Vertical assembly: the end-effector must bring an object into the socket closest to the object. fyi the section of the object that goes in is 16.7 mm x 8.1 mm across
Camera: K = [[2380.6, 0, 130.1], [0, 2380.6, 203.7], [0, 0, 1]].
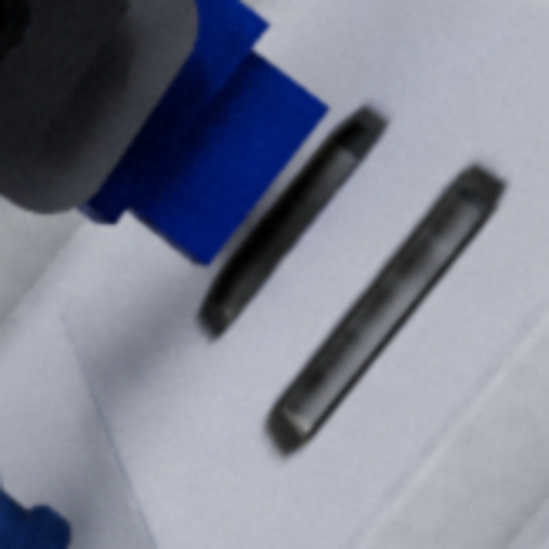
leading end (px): (260,188)
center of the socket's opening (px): (288,218)
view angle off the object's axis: 81°
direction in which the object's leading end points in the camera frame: [0.78, 0.62, 0.11]
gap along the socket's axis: 3.7 mm
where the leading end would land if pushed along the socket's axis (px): (293,214)
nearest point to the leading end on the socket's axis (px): (254,191)

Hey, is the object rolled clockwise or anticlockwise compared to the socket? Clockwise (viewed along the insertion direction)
anticlockwise

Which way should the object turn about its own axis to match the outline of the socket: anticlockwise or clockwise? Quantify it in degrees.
clockwise, 9°

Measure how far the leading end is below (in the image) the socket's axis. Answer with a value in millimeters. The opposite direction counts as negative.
-0.5

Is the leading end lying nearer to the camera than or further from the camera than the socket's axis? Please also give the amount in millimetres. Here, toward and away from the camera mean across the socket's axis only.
nearer, 0.7 mm

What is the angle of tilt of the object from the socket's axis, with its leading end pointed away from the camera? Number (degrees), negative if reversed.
-4
